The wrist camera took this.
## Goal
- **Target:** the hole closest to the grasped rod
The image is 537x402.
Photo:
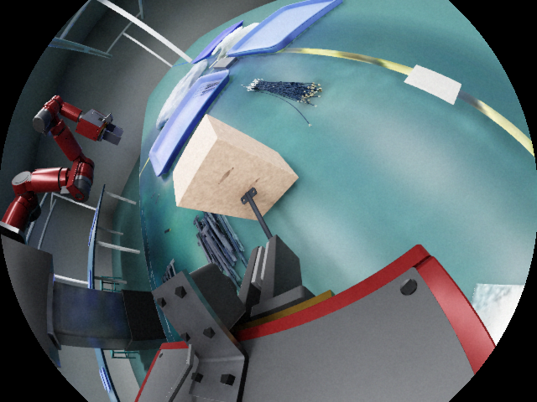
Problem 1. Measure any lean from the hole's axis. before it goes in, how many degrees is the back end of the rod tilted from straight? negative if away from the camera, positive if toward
-10°
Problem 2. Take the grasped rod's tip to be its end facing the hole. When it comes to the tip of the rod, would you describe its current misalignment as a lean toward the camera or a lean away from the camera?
Toward
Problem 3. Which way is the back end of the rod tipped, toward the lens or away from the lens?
Away from the lens
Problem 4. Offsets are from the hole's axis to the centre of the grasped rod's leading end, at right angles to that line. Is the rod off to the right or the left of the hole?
It's off to the left.
